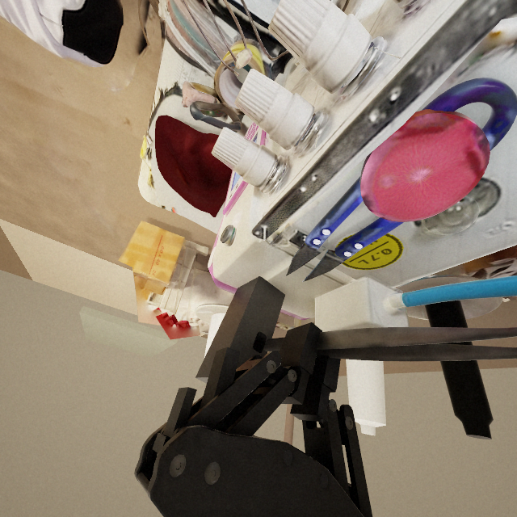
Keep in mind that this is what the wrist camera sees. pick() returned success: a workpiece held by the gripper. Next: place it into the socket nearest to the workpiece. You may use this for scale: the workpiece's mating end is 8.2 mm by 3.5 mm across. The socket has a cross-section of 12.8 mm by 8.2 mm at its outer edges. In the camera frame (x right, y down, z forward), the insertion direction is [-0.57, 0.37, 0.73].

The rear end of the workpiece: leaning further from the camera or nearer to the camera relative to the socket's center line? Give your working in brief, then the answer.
If it were straight, the workpiece would be seen about 37° from end-on
It's seen about 28° from end-on
Its rear end leans 37 - 28 = 9° nearer to the camera, so its leading end points further from the camera
=> Nearer

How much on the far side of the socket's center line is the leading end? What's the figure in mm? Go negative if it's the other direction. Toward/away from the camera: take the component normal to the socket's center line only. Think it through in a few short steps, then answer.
Leading end at (266, 345), socket at (259, 342)
Gap along the axis ≈ 4.7 mm
Pushed straight in, it lands at (262, 345)
Its miss has a component of 2.0 px further from the camera
Scale that way ≈ 1.22 px/mm
Offset = 2.0 / 1.22 = 1.6 mm
=> 1.6
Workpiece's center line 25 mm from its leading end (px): (288, 344)
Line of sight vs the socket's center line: 36°
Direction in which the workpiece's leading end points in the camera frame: [-0.45, 0.31, 0.84]
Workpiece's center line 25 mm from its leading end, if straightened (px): (292, 340)
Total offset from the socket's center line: 3.1 mm
